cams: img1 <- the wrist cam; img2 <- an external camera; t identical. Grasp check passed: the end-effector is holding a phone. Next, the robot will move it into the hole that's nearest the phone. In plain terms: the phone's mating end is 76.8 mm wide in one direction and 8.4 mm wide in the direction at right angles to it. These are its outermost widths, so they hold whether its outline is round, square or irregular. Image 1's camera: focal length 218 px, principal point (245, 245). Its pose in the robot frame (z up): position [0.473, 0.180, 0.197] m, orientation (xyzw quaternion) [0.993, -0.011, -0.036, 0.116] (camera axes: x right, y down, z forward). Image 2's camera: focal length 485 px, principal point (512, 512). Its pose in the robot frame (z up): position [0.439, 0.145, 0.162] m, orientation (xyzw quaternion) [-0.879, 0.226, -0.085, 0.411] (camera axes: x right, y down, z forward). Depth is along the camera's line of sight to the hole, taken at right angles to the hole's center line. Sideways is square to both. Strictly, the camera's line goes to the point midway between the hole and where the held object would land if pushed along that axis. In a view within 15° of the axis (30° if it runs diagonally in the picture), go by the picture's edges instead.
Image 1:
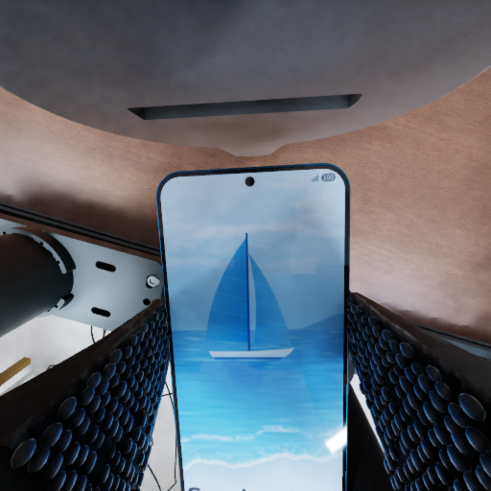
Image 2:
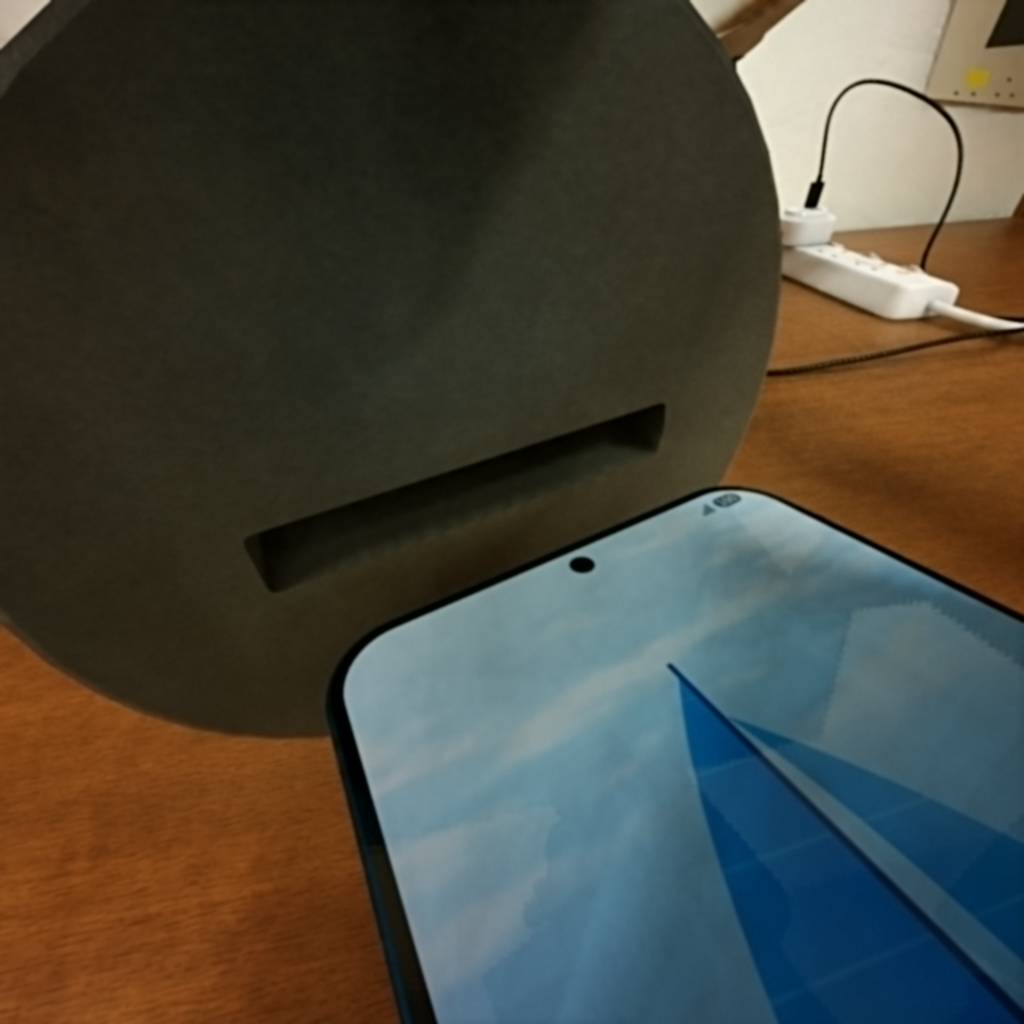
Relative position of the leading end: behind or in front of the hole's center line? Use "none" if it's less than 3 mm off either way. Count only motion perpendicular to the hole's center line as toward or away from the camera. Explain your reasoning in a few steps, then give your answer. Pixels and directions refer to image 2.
Image 2: leading end at (565, 561), hole at (491, 487)
Image 1: leading end at (252, 167), hole at (242, 108)
Let g be the gap along the axis, d the offset away from image 2's camera, and s the offset to the right in image 2
s ≈ 1.4 mm
In image 2 it looks 16.7 mm out along the axis: 0.68 g + 0.73 d - 0.01 s = 16.7
In image 1 it looks 20.1 mm out along the axis: 0.95 g + 0.27 d - 0.17 s = 20.1
Solving: g = 20.3 mm, d = 4.0 mm
Answer: Behind
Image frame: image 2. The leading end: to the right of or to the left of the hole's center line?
Right
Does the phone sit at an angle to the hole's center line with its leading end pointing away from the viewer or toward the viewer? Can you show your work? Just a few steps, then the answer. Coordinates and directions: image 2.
If it were straight, the phone would be seen about 55° from end-on
It's seen about 49° from end-on
Its tail end leans 55 - 49 = 6° toward the viewer, so its leading end points away from the viewer
Answer: Away
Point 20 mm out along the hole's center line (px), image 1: (244, 166)
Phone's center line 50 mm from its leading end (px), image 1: (254, 289)
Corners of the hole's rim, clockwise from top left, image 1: (125, 108), (365, 93), (350, 108), (144, 120)
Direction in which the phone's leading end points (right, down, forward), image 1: [-0.03, -0.99, -0.11]
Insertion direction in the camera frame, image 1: [-0.03, -0.97, -0.23]
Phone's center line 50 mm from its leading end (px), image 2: (898, 890)
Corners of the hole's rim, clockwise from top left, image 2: (239, 538), (669, 400), (659, 453), (270, 595)
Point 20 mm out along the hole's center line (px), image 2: (547, 555)
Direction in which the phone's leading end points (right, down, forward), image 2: [-0.46, -0.46, 0.76]
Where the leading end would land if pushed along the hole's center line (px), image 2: (506, 493)
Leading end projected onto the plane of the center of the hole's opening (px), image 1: (251, 110)
